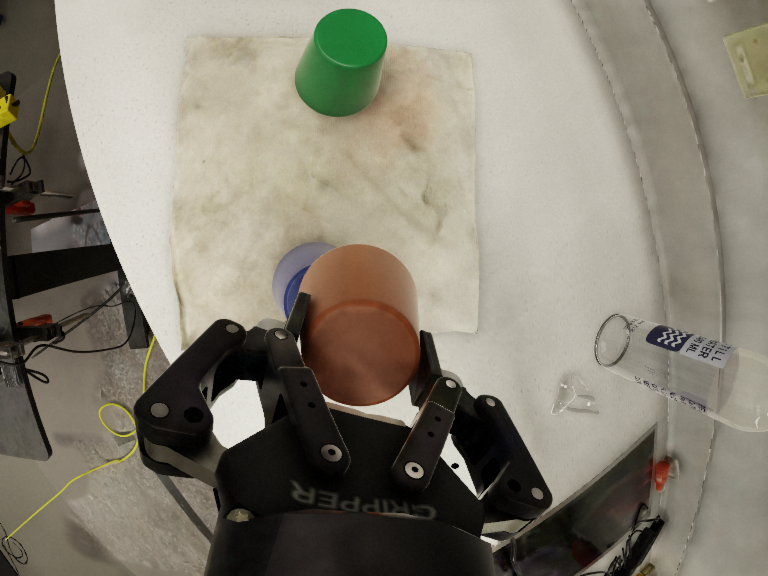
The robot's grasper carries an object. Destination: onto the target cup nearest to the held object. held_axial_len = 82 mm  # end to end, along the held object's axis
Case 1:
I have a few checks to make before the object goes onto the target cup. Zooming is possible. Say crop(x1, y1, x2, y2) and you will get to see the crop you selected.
crop(250, 190, 500, 440)
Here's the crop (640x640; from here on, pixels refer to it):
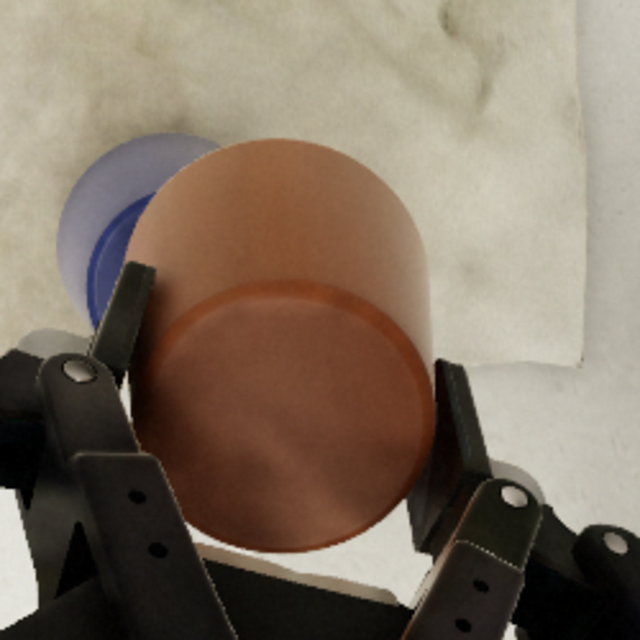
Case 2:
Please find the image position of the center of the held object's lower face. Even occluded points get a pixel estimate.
(275, 289)
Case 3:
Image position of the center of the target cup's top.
(188, 290)
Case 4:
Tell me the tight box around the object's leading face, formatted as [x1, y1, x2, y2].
[124, 137, 427, 427]
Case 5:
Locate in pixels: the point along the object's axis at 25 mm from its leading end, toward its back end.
(277, 322)
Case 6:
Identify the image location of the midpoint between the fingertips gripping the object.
(285, 344)
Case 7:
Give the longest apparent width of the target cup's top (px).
200
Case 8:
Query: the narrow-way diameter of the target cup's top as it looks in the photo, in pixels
193
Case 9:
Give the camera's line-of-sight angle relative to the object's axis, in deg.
17
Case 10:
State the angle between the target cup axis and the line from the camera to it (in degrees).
12
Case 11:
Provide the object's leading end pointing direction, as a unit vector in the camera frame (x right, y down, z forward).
[-0.09, -0.26, 0.96]
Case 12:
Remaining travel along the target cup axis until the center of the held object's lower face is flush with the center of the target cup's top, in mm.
Unclear when looking along the axis: roughly 0 to 13 mm. A look from the side would settle it.
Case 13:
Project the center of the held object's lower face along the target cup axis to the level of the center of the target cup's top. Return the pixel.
(270, 283)
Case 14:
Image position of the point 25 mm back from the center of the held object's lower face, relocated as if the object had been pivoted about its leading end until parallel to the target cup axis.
(294, 309)
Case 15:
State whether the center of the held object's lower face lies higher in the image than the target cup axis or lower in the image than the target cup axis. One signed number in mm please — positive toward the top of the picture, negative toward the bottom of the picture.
1
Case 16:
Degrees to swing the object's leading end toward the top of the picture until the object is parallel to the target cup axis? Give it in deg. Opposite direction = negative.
-6
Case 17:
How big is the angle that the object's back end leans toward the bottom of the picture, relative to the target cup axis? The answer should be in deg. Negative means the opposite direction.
6
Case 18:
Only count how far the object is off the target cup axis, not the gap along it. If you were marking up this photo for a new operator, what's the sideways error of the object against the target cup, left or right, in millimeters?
Right, 22 mm
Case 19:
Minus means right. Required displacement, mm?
22 mm
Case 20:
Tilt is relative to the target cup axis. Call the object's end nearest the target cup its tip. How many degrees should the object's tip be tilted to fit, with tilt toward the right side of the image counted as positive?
-9°
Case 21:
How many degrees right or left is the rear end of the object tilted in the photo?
9° left.
